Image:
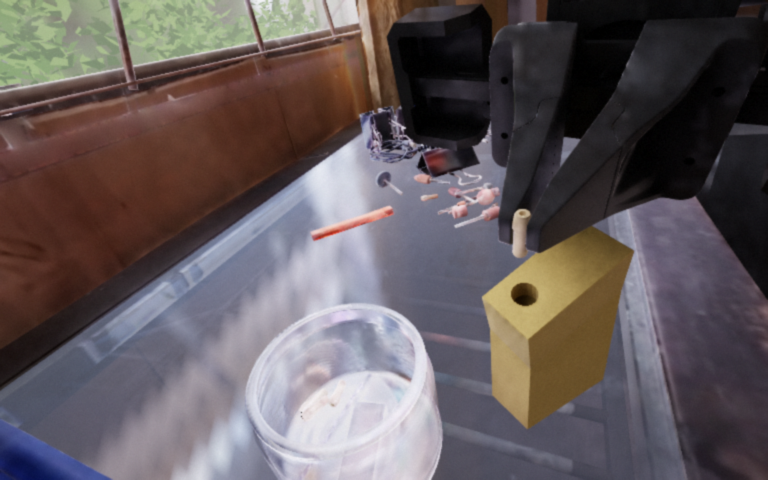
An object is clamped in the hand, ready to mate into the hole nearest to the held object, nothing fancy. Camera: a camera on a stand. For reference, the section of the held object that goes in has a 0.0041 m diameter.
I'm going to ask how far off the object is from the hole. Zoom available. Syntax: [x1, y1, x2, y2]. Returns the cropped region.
[440, 200, 590, 350]
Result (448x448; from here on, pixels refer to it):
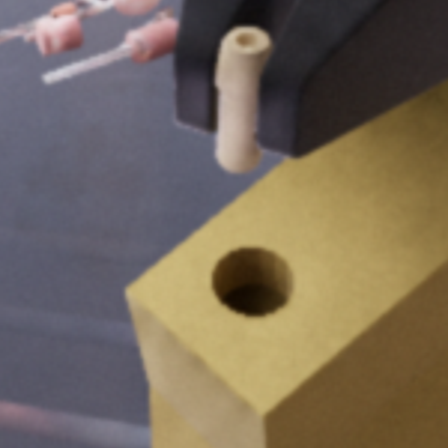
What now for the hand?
Tilt the object's tail end 6° left and 10° closer to the camera, pivoting on its leading end. Then push it straight in.
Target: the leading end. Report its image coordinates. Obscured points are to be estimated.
[238, 160]
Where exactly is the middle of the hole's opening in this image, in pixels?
[252, 280]
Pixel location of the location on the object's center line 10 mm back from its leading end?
[243, 85]
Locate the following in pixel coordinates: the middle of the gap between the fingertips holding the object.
[240, 120]
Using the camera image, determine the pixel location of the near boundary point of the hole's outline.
[255, 316]
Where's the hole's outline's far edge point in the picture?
[249, 246]
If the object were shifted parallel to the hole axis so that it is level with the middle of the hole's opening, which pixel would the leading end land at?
[248, 284]
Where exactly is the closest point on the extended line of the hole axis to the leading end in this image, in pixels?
[243, 156]
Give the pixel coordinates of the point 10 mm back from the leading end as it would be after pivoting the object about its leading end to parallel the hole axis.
[233, 99]
